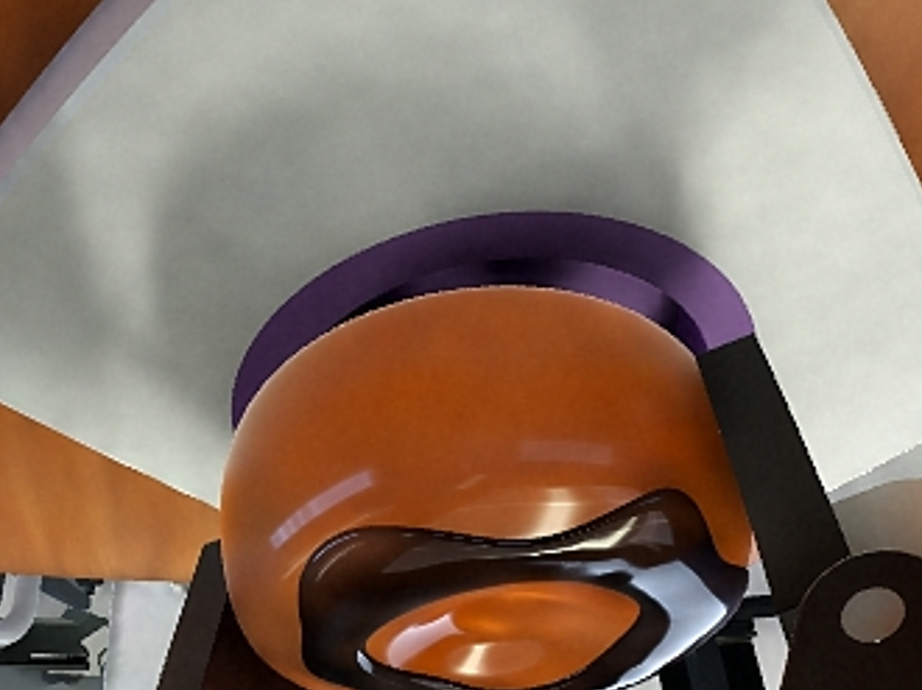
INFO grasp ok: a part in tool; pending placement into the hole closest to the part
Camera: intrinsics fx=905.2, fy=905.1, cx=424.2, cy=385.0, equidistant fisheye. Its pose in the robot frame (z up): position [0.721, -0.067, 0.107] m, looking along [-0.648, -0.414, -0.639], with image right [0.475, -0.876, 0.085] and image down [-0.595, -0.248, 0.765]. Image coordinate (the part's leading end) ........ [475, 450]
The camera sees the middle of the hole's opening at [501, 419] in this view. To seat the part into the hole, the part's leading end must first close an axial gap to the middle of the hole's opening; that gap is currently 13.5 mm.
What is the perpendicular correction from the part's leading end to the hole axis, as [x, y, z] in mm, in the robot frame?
[-7.6, -10.7, 0.0]
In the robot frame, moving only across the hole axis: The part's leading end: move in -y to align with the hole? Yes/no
yes
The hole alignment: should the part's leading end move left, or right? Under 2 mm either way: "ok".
right
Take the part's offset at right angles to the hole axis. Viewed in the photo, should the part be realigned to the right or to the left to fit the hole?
Right
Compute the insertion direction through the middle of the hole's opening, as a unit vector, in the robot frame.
[0.00, 0.00, -1.00]
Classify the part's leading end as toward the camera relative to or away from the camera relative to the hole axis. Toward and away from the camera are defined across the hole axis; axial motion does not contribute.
toward
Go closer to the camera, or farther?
Farther.
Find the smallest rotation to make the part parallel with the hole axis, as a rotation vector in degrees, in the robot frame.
[0, 0, 0]
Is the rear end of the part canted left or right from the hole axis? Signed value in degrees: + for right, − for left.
-0.1
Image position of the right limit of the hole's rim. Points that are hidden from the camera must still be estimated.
[710, 384]
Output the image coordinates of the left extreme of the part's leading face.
[249, 485]
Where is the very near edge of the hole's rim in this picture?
[478, 262]
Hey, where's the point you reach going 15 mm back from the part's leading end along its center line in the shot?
[491, 556]
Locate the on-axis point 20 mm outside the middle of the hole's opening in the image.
[522, 540]
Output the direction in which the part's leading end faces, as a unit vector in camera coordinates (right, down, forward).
[-0.08, -0.76, 0.65]
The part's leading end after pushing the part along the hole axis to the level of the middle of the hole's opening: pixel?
[463, 368]
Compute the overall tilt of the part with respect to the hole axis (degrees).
0.6 degrees
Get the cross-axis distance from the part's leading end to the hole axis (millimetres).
13.1 mm
